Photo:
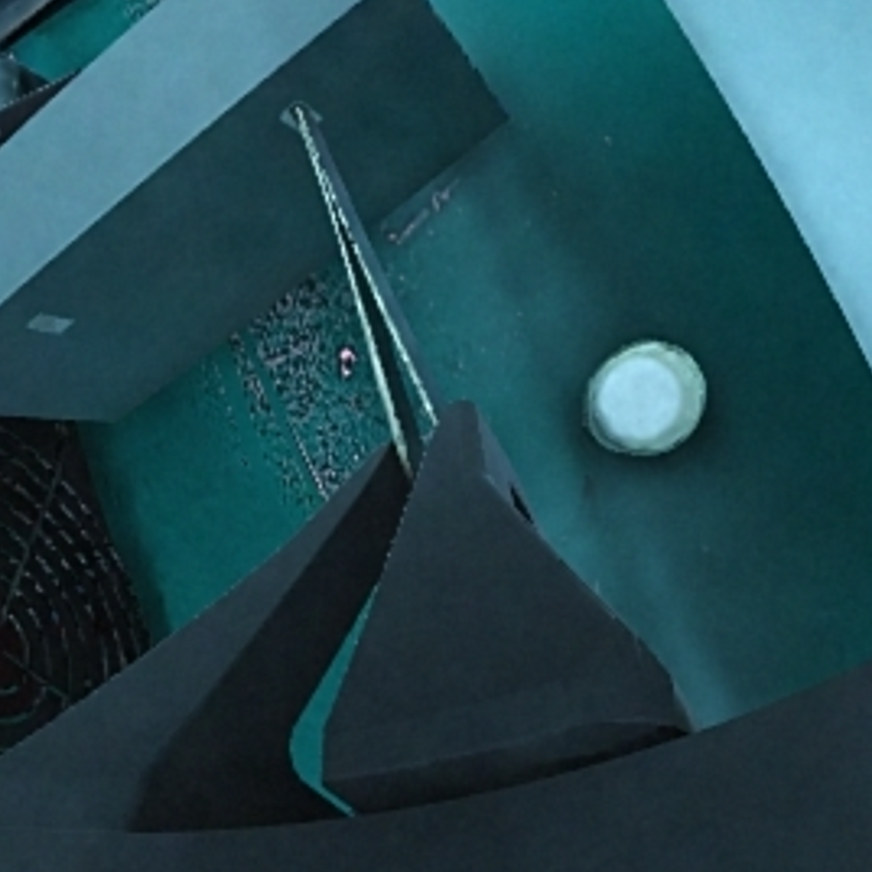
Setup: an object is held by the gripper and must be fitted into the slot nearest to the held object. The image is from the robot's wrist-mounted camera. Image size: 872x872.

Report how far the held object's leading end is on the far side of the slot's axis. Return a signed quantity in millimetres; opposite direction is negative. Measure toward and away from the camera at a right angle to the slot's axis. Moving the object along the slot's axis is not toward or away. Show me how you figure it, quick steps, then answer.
Leading end at (304, 114), slot at (300, 117)
Gap along the axis ≈ 4.9 mm
Pushed straight in, it lands at (290, 93)
Its miss has a component of 25.1 px toward the camera
Scale that way ≈ 2.98 px/mm
Offset = 25.1 / 2.98 = 8.4 mm
Answer: -8.4
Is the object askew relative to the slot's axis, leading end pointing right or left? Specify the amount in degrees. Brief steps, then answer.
Leading end at (304, 114)
50 mm back along its center line: (412, 393)
If it were straight, that would be at (471, 358)
The difference has a component of 69.3 px left
At about 6.8 px/mm, that's 69.3 / 6.8 = 10.2 mm
Its tail end leans asin(10.2 / 50) = 12° that way, so its leading end points right
Answer: 12° right
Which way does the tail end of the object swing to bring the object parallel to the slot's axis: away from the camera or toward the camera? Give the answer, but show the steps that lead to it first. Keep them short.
If it were straight, the object would be seen about 59° from end-on
It's seen about 62° from end-on
Its tail end leans 62 - 59 = 3° away from the camera, so its leading end points toward the camera
Answer: toward
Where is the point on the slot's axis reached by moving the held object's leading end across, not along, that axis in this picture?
(313, 137)
